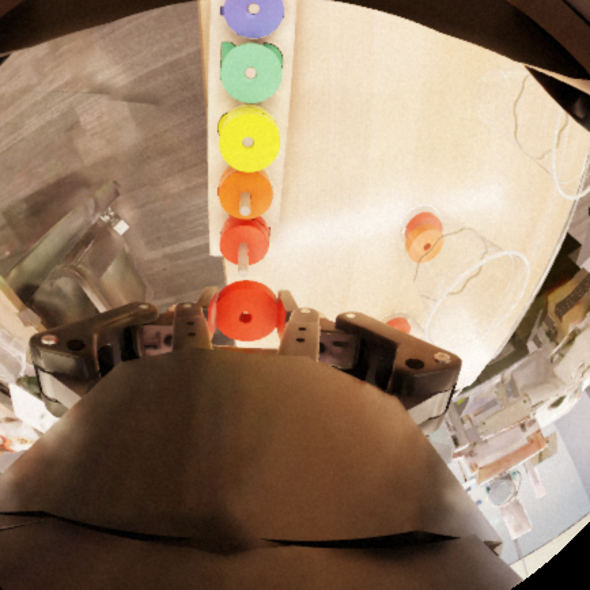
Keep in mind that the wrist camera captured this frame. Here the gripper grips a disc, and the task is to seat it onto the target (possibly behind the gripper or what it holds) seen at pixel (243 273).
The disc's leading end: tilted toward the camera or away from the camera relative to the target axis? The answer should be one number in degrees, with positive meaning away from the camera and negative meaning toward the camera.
12
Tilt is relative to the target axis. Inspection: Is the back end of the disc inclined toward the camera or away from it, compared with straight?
The back end is inclined 12° toward the camera.
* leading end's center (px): [246, 306]
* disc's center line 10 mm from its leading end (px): [246, 316]
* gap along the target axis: 31 mm
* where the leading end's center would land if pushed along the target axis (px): [246, 273]
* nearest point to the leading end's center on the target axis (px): [243, 307]
